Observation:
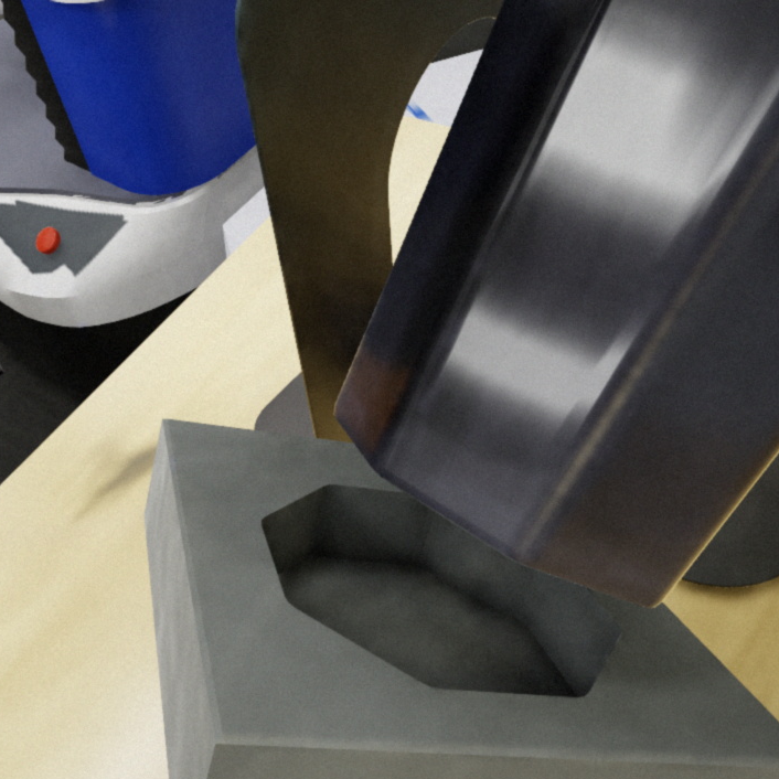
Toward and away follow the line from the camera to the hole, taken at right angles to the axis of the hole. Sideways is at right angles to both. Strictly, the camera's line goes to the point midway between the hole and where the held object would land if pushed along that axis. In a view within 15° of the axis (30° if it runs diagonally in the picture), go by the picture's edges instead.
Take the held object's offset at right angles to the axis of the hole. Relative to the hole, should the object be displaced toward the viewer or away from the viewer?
Away from the viewer
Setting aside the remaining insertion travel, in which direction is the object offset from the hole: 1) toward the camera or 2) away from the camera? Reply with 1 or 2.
1
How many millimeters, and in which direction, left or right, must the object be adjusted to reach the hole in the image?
4.5 mm, left
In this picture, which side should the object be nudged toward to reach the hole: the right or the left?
It should be nudged toward the left.
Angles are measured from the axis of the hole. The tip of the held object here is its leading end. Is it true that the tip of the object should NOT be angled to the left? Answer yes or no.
yes
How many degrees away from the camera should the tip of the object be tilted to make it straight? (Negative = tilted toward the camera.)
9°
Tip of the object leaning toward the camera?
Yes
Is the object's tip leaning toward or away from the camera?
It's leaning toward the camera.
